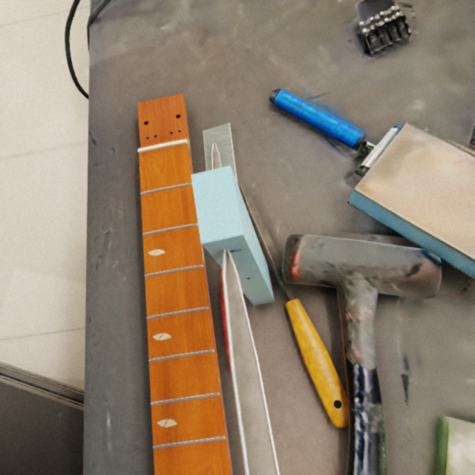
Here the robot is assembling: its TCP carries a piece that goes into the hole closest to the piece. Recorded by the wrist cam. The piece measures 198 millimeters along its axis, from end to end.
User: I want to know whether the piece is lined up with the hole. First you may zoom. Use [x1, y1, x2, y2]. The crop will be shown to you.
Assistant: [170, 220, 280, 330]
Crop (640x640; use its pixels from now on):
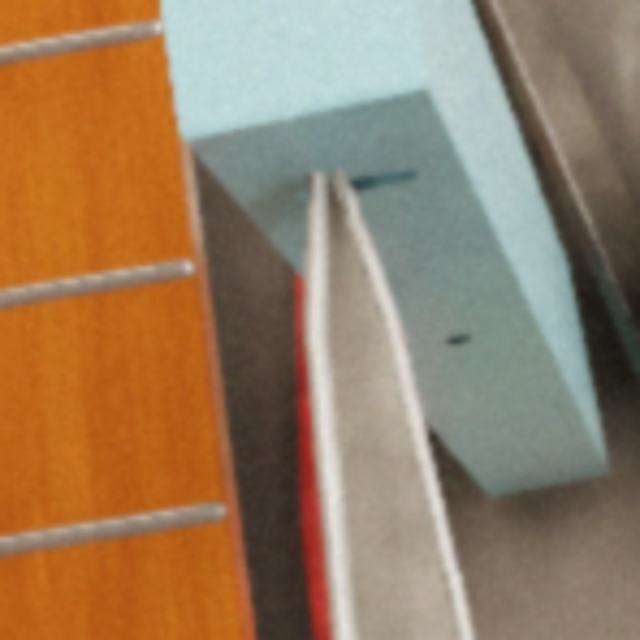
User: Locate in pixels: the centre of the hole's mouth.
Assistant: (357, 184)
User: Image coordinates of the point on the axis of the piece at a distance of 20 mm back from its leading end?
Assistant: (372, 457)
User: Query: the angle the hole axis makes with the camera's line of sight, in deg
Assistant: 73°
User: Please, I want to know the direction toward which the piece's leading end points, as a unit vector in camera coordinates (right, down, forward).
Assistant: [-0.16, -0.89, 0.43]
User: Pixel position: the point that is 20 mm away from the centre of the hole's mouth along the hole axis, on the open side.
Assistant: (406, 467)
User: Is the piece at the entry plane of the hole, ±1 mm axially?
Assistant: yes
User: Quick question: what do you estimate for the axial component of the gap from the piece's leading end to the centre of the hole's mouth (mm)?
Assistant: 0.5 mm
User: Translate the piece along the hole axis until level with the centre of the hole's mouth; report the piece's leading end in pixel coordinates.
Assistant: (324, 166)
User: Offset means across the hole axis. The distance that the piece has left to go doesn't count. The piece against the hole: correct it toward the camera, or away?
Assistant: away
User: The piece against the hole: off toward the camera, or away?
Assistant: toward the camera
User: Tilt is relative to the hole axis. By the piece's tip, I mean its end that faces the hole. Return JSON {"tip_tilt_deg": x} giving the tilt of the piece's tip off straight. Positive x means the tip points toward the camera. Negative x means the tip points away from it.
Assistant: {"tip_tilt_deg": -6}
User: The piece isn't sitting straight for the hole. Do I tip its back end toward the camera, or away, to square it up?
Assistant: Away
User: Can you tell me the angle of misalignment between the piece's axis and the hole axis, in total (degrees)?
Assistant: 6°
